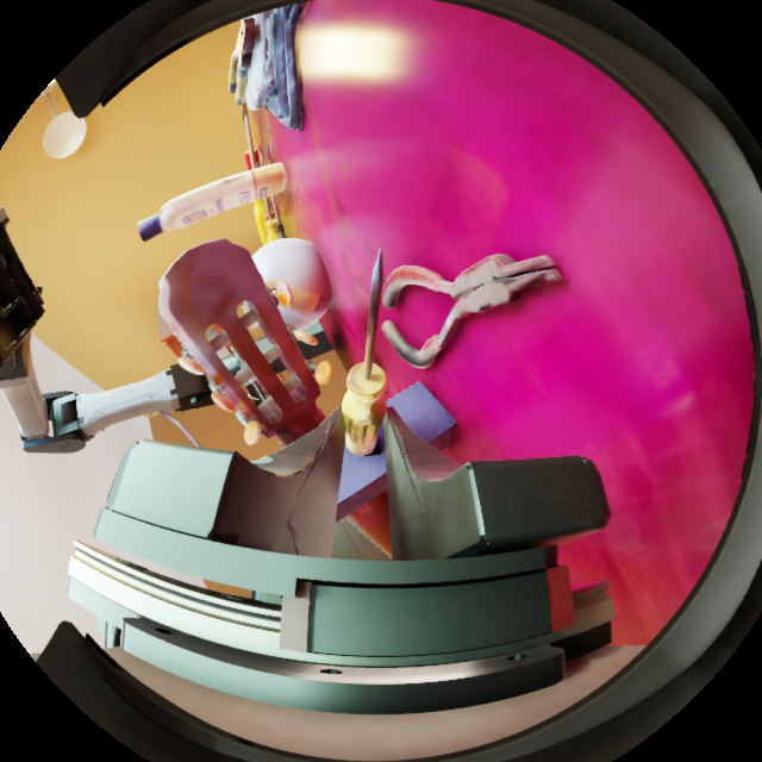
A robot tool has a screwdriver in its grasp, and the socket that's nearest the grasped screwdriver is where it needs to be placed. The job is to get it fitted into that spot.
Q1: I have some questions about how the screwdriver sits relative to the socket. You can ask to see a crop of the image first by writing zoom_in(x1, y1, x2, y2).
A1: zoom_in(290, 370, 420, 500)
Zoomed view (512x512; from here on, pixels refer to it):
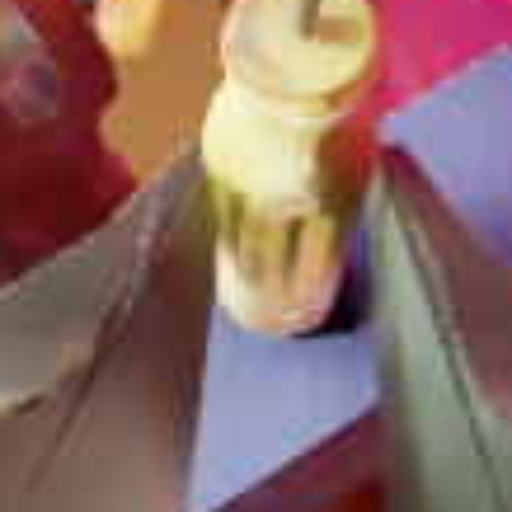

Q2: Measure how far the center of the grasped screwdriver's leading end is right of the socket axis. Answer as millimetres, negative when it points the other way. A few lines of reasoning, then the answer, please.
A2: Leading end at (278, 283), socket at (316, 274)
Gap along the axis ≈ 1.7 mm
Pushed straight in, it lands at (278, 288)
Its miss has a component of 38.6 px left
Scale that way ≈ 6.84 px/mm
Offset = 38.6 / 6.84 = 5.6 mm
Final answer: -5.6

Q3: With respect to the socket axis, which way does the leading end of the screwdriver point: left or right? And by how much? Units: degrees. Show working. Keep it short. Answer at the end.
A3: Leading end at (278, 283)
50 mm back along its center line: (294, 113)
If it were straight, that would be at (255, 97)
The difference has a component of 37.7 px right
At about 9.2 px/mm, that's 37.7 / 9.2 = 4.1 mm
Its rear end leans asin(4.1 / 50) = 5° that way, so its leading end points left
Final answer: left, 5°

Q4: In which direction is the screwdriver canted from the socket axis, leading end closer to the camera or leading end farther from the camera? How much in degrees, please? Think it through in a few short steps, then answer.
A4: Leading end at (278, 283)
50 mm back along its center line: (294, 113)
If it were straight, that would be at (255, 97)
The difference has a component of 17.7 px closer to the camera
At about 7.78 px/mm, that's 17.7 / 7.78 = 2.3 mm
Its rear end leans asin(2.3 / 50) = 3° that way, so its leading end points farther from the camera
Final answer: farther, 3°
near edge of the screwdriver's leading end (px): (282, 339)
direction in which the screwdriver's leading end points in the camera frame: [-0.09, 0.54, 0.83]
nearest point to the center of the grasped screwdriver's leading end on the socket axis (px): (315, 270)
